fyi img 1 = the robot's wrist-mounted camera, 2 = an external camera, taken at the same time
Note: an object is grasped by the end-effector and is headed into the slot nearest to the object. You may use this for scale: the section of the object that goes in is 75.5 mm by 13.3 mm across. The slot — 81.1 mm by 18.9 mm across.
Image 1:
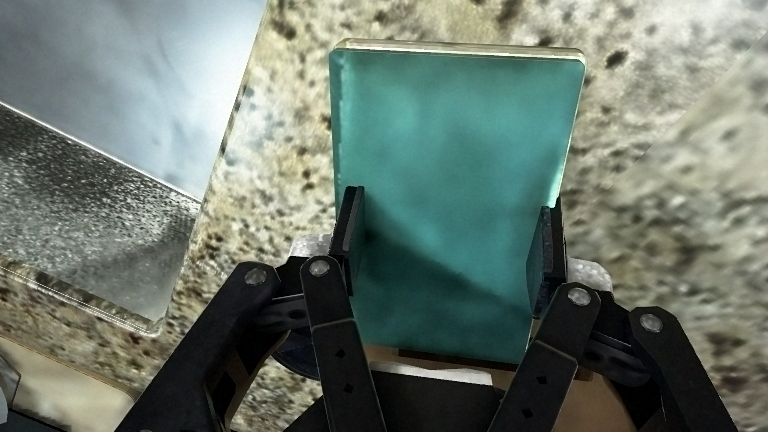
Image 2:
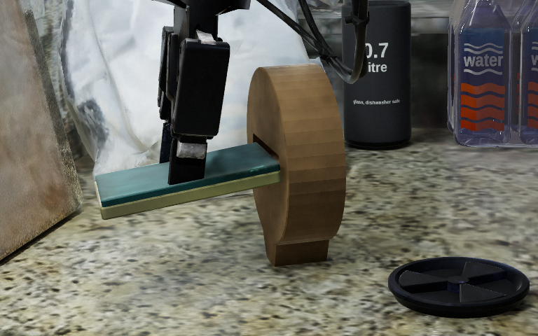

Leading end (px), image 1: [432, 342]
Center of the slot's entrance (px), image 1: [491, 349]
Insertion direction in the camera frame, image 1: [0.02, 0.80, 0.60]
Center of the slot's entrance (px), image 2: [265, 156]
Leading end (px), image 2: [269, 161]
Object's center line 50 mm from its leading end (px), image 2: [198, 176]
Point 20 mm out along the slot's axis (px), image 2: [238, 159]
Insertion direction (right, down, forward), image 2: [0.97, -0.09, 0.22]
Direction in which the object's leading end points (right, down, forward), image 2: [0.96, -0.20, 0.18]
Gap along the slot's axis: 3.0 mm
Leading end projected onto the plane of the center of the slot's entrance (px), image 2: [273, 160]
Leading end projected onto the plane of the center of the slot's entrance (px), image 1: [431, 346]

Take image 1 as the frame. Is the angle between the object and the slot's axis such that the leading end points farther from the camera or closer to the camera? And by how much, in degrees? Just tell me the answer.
Closer, 7°

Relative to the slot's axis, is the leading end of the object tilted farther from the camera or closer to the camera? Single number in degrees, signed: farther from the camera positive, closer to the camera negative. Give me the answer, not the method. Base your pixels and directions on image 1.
-7

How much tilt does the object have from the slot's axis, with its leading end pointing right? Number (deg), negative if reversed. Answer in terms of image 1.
0

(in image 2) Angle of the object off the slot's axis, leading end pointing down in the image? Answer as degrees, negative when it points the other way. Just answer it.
-7

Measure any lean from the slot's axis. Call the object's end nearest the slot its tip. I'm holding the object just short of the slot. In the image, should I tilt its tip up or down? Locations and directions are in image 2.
Down
